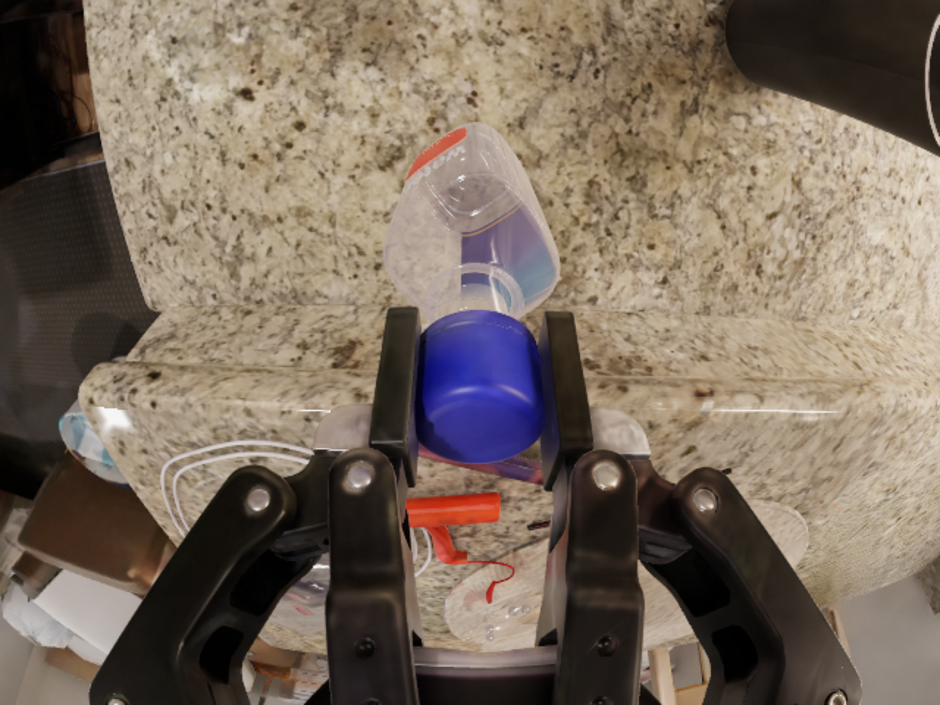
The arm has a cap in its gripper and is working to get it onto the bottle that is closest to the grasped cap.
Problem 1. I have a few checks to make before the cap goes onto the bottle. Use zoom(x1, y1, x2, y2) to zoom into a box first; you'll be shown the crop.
zoom(350, 180, 710, 540)
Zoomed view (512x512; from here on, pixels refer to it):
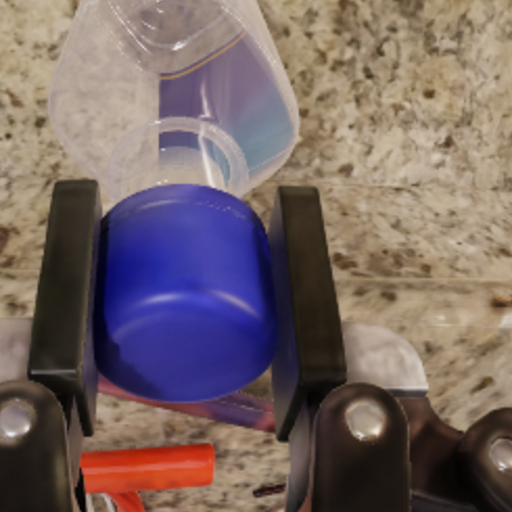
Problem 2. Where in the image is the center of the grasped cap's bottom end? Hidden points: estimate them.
(180, 249)
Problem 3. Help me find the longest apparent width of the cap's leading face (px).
175 px
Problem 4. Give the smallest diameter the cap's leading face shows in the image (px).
122 px
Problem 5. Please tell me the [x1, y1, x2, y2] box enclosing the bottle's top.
[119, 178, 238, 274]
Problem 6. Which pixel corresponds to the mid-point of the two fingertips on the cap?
(181, 217)
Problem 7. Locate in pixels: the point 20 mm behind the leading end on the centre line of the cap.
(183, 342)
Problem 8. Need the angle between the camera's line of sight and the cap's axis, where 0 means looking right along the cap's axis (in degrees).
46°
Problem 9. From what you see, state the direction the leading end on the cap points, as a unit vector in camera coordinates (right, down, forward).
[-0.01, -0.72, 0.70]
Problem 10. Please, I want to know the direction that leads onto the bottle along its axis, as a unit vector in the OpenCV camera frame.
[-0.01, -0.61, 0.79]
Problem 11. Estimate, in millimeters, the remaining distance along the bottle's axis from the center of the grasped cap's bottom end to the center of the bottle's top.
22 mm
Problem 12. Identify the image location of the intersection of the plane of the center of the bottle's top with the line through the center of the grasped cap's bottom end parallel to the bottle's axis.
(178, 182)
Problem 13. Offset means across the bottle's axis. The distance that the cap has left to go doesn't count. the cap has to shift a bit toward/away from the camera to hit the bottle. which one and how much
away, 11 mm
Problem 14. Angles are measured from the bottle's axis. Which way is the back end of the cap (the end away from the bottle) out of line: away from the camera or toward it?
Away from the camera
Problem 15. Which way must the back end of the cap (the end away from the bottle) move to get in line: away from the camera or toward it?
Toward it
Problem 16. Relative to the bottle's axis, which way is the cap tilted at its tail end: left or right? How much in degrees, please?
0°
